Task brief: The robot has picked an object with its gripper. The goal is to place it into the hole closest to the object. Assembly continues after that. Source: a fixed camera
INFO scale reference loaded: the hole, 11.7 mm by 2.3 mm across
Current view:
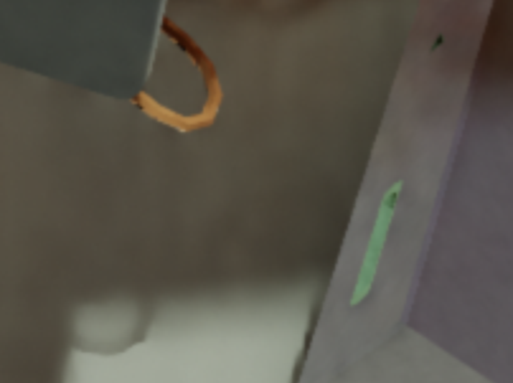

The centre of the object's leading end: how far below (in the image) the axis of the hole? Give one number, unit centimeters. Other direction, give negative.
-0.15
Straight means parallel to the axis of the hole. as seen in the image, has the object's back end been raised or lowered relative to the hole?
it's been raised.
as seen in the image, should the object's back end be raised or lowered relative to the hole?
it should be lowered.
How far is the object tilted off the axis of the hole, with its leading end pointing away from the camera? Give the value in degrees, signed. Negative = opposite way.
1.2
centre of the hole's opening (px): [376, 242]
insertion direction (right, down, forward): [0.74, 0.52, 0.42]
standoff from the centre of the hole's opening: 1.83 cm
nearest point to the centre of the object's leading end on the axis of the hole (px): [204, 126]
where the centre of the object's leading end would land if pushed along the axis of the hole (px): [388, 228]
